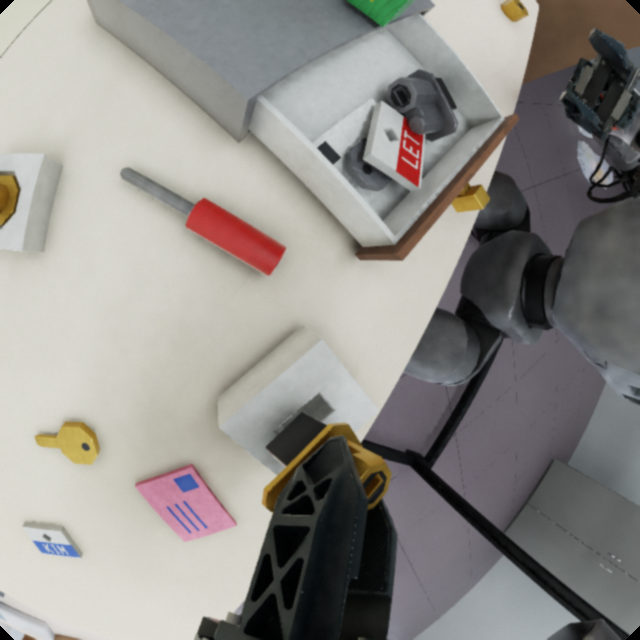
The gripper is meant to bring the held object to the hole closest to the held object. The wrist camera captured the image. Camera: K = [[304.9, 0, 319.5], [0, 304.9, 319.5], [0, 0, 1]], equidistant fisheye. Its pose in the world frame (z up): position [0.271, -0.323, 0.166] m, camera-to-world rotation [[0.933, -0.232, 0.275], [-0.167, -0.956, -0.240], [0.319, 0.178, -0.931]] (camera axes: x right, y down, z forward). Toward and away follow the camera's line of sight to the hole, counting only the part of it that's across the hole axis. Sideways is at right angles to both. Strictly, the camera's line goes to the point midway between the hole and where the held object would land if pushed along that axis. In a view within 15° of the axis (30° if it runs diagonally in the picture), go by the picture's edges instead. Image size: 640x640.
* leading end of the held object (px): [288, 434]
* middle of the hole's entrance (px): [304, 420]
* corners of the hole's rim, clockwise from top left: [273, 431], [319, 392], [334, 409], [291, 446]
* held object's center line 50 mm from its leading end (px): [359, 480]
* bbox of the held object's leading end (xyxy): [263, 410, 310, 458]
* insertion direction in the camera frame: [-0.32, -0.18, 0.93]
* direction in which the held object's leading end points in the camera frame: [-0.60, -0.07, 0.80]
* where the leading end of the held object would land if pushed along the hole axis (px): [285, 429]
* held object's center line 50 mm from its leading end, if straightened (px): [321, 503]

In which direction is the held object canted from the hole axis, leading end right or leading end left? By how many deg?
left, 18.8°

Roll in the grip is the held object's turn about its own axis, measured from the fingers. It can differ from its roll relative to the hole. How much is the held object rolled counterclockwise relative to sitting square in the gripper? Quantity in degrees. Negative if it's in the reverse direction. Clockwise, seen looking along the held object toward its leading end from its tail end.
-1.3

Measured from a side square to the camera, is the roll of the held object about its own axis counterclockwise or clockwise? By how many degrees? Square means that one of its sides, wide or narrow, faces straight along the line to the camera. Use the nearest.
clockwise, 12.4°

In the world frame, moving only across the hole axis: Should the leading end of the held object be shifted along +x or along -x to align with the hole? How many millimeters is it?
+x, 10.5 mm

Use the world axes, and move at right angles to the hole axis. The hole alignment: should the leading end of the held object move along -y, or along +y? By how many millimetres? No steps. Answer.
+y, 1.7 mm

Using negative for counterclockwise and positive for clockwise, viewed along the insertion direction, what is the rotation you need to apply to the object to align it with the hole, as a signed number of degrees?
-7.2°

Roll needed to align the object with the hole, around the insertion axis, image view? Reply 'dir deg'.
ccw 7.2

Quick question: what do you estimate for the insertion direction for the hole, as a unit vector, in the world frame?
[0.00, 0.00, -1.00]

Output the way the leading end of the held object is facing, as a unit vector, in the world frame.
[-0.32, -0.03, -0.95]
